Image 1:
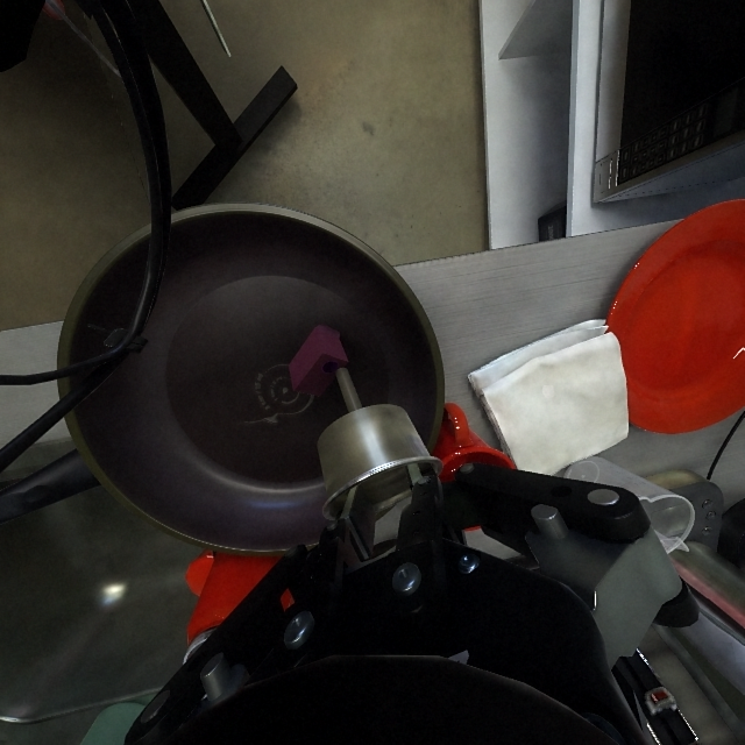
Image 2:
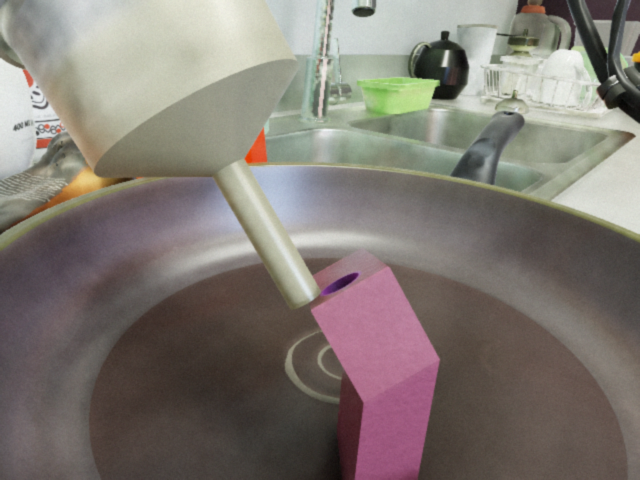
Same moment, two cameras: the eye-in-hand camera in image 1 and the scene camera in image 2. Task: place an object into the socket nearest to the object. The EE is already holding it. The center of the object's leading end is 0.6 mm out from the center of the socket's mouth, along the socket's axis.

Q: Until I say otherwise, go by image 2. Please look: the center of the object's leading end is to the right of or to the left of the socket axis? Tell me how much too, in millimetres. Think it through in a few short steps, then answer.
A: Leading end at [305, 299], socket at [340, 283]
Gap along the axis ≈ 0.6 mm
Pushed straight in, it lands at [306, 301]
Its miss has a component of 38.4 px to the left
Scale that way ≈ 3.54 px/mm
Offset = 38.4 / 3.54 = 10.8 mm
Answer: left, 10.8 mm
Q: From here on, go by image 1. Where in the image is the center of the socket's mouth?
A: [330, 367]
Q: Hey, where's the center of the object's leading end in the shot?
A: [341, 372]
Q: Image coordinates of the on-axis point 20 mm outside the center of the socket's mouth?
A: [337, 386]
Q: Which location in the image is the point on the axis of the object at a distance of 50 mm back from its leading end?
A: [361, 425]
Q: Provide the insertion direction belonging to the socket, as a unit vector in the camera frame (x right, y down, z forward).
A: [-0.33, -0.70, 0.63]
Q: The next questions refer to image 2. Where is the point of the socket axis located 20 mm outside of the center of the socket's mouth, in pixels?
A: [305, 221]
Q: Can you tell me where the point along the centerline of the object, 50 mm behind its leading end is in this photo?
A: [214, 143]
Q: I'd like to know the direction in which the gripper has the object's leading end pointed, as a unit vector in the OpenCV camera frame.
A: [0.49, 0.86, 0.12]
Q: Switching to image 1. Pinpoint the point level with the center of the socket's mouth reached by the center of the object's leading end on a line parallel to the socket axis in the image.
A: [341, 371]
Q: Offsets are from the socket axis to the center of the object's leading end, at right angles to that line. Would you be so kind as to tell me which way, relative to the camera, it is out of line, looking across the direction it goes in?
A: Away from the camera
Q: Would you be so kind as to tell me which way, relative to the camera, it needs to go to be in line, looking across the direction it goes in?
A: Toward the camera
